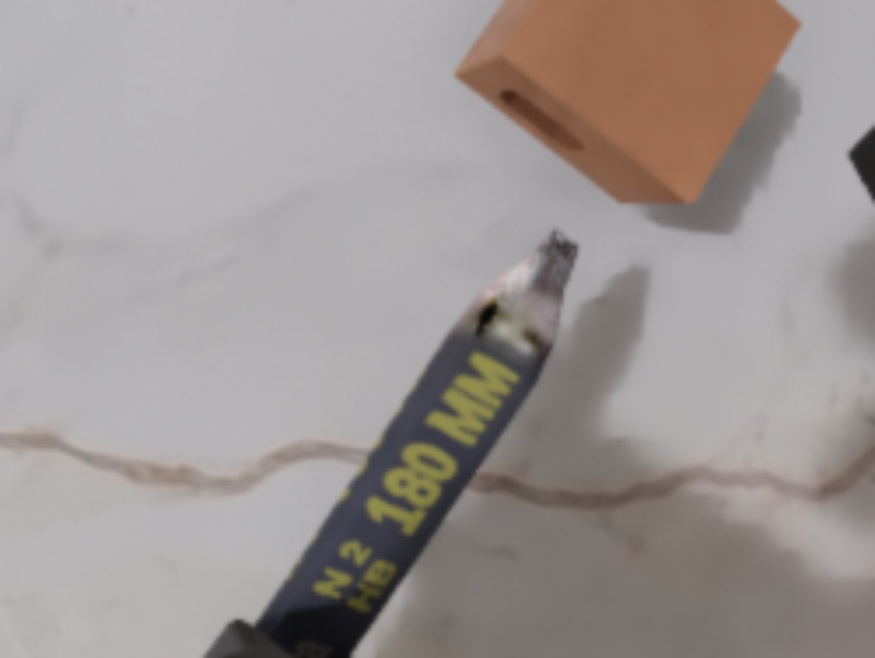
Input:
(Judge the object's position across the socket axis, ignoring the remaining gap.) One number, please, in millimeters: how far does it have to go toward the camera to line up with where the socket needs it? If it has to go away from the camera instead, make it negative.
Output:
-9 mm
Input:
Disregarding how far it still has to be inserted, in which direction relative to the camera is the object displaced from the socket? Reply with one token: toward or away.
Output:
toward
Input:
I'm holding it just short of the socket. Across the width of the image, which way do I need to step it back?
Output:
To the left.
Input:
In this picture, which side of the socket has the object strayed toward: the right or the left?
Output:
It has strayed toward the right.
